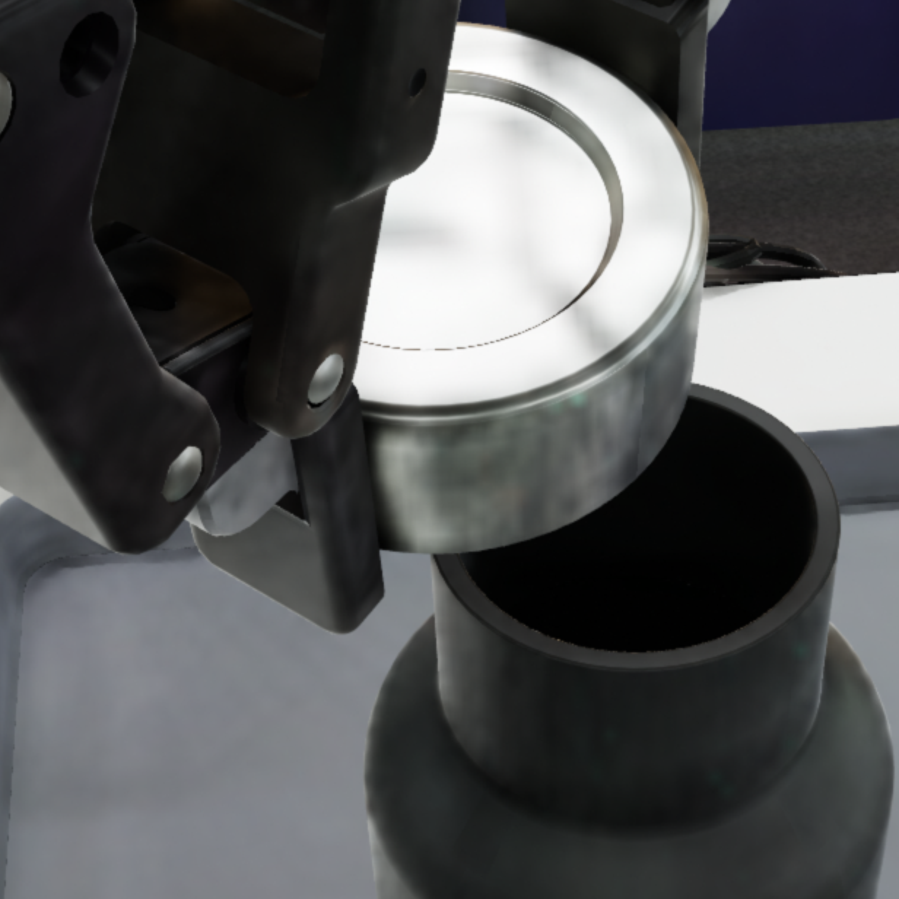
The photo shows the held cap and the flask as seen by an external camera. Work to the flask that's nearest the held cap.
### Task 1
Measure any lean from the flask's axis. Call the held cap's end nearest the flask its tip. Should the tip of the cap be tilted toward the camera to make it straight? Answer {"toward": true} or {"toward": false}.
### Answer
{"toward": true}
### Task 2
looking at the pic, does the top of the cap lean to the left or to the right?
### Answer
right
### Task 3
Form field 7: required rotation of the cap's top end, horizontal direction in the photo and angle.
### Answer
Left, 2°
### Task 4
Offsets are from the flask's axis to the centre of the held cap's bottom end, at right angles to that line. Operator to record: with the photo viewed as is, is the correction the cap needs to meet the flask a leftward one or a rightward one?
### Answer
Rightward
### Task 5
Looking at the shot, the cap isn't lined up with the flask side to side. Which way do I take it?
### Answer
Right
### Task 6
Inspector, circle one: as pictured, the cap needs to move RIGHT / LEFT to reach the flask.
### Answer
Right
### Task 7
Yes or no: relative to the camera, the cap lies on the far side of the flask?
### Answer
Yes
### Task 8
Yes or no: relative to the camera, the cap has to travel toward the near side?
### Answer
Yes
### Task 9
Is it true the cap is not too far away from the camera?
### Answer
No
